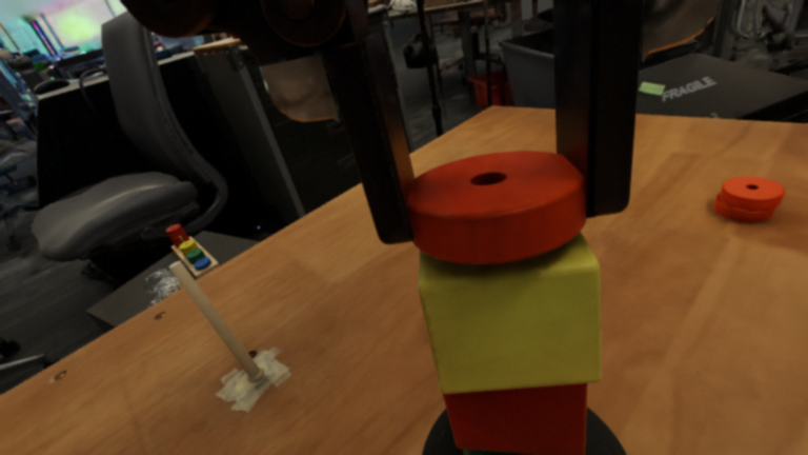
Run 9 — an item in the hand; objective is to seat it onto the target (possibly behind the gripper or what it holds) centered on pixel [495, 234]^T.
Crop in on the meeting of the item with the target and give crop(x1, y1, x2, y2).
crop(340, 70, 660, 390)
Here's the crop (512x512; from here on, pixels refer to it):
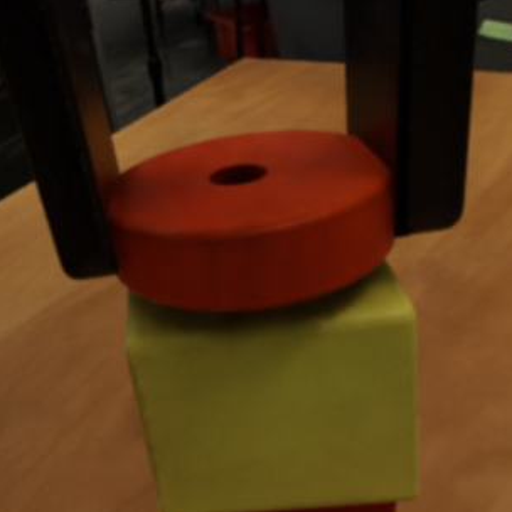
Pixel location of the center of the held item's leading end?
[246, 244]
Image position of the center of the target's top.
[249, 263]
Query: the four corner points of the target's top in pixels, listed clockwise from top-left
[128, 229], [351, 193], [420, 311], [122, 349]
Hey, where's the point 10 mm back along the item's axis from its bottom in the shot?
[237, 173]
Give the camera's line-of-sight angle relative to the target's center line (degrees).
55°
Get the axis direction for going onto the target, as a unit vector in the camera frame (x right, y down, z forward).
[0.22, 0.82, 0.53]
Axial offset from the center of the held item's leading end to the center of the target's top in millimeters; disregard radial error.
3.0 mm
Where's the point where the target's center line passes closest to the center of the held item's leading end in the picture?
[247, 245]
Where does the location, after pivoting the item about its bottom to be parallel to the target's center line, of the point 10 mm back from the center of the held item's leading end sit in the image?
[238, 177]
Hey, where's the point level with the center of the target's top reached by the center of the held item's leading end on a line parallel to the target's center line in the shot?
[248, 262]
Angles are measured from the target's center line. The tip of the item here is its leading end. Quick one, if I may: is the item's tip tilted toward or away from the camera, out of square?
Toward
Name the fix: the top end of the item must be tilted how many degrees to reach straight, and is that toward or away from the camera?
8 degrees toward the camera
